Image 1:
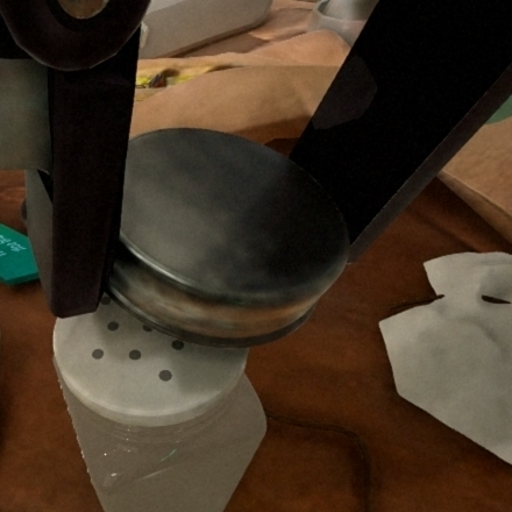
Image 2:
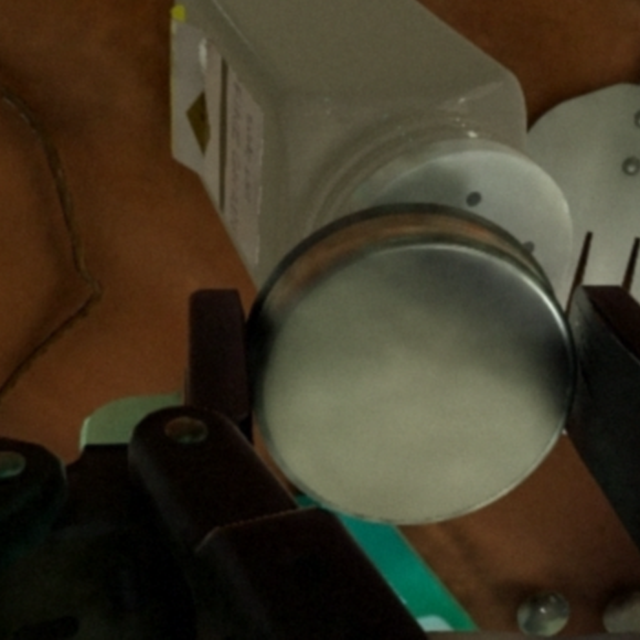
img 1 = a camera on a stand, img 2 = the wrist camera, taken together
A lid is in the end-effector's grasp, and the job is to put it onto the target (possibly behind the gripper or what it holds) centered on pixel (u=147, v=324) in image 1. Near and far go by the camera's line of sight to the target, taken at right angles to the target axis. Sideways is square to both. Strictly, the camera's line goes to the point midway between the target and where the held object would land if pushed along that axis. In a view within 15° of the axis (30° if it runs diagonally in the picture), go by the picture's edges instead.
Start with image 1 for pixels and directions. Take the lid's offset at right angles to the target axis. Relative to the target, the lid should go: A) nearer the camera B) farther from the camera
A
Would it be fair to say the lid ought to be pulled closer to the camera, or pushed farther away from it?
pulled
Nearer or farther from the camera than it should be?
farther
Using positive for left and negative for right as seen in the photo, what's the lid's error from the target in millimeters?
-9.3 mm
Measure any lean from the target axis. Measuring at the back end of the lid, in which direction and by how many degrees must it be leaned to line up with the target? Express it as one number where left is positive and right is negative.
+15°
